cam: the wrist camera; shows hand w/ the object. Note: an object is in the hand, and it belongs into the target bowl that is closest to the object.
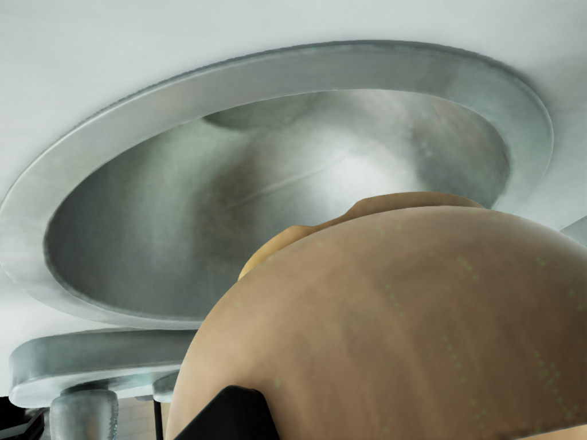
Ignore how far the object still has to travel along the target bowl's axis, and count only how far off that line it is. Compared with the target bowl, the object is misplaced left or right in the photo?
Right

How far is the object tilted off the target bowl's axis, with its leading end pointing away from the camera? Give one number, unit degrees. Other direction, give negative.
+6.8

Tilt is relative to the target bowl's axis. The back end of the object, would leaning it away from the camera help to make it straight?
Yes

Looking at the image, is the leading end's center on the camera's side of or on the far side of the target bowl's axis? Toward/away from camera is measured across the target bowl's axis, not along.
Camera's side

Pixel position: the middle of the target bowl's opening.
(288, 242)

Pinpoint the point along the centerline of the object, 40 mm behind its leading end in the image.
(410, 413)

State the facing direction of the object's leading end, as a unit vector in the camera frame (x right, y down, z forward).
[-0.19, -0.81, 0.55]

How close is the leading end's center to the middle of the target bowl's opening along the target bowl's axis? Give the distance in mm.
20.1 mm

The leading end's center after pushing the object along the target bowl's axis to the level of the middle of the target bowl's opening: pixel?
(348, 210)
